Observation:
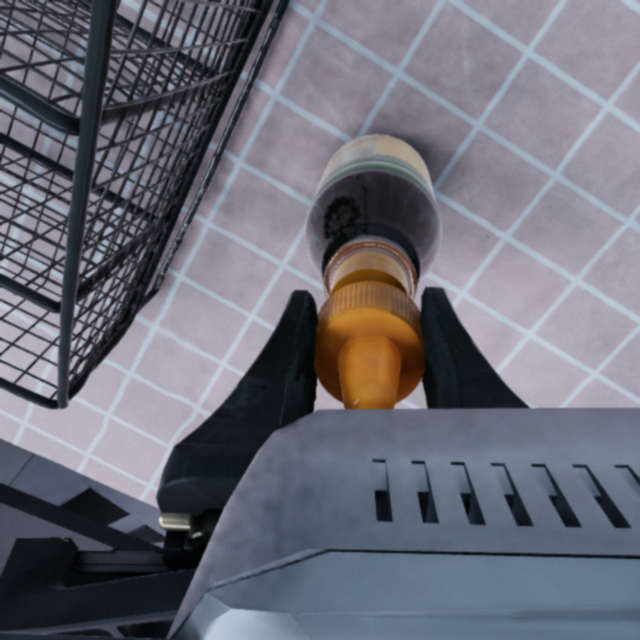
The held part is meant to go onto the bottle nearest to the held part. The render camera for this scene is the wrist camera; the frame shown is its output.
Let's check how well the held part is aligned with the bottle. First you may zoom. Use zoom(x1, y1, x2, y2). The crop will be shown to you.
zoom(270, 230, 530, 490)
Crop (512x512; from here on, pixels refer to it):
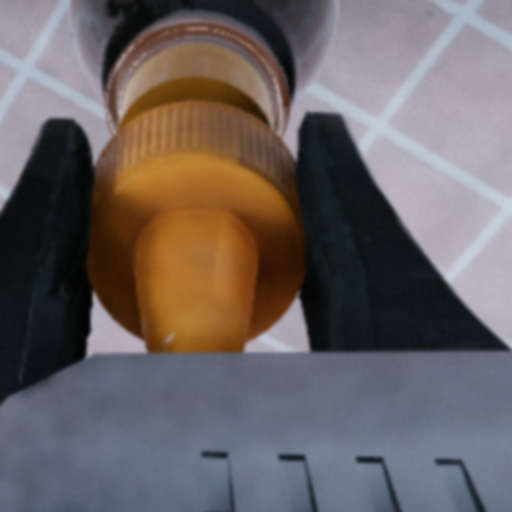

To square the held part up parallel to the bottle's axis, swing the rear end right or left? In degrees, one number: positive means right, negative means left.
-1

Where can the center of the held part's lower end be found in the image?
[195, 201]

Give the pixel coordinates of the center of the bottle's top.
[194, 152]

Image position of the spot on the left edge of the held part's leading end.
[88, 195]

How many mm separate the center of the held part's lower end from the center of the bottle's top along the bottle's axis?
13.8 mm

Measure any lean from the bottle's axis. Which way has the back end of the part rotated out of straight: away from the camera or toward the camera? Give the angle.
Toward the camera, 4°

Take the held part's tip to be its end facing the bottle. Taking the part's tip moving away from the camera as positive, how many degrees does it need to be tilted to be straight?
-4°

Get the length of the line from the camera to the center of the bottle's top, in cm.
19.2 cm

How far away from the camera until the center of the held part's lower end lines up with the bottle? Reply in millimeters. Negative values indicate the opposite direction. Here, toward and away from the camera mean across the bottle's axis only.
-1.5

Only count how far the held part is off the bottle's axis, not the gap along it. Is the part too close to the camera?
No.

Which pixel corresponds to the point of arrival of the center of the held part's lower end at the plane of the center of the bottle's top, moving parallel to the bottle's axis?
[197, 161]

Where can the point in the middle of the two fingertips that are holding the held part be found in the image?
[194, 162]

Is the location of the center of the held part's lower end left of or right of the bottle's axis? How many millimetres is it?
right, 0.6 mm
